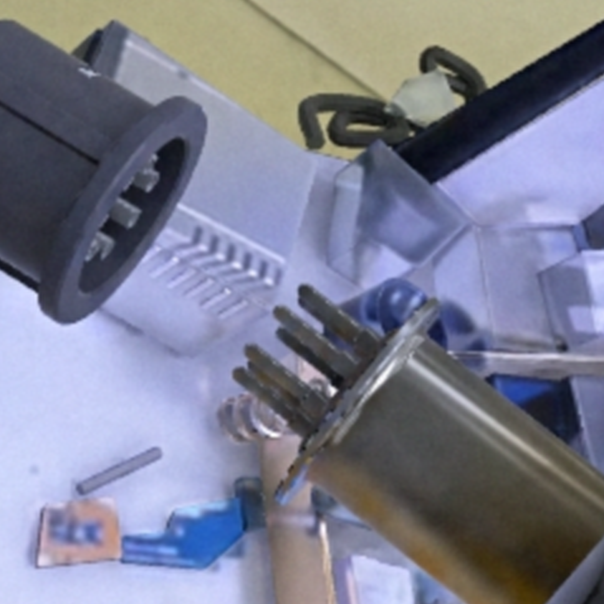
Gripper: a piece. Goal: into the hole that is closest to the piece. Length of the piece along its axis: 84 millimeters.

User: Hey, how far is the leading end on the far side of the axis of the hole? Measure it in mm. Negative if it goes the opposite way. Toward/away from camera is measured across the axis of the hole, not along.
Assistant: -1.8
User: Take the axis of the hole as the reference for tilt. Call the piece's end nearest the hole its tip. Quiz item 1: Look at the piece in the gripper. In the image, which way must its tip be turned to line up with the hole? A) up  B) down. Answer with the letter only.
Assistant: B
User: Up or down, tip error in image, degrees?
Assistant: Up 6°
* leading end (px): [268, 328]
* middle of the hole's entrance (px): [135, 216]
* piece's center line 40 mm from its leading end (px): [546, 547]
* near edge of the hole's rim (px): [115, 203]
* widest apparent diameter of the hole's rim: 184 px
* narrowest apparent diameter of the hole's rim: 45 px
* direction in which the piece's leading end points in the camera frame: [-0.79, -0.61, 0.07]
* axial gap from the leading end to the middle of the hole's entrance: 20.4 mm
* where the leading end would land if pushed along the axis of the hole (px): [118, 235]
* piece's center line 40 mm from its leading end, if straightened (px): [568, 513]
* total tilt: 6°
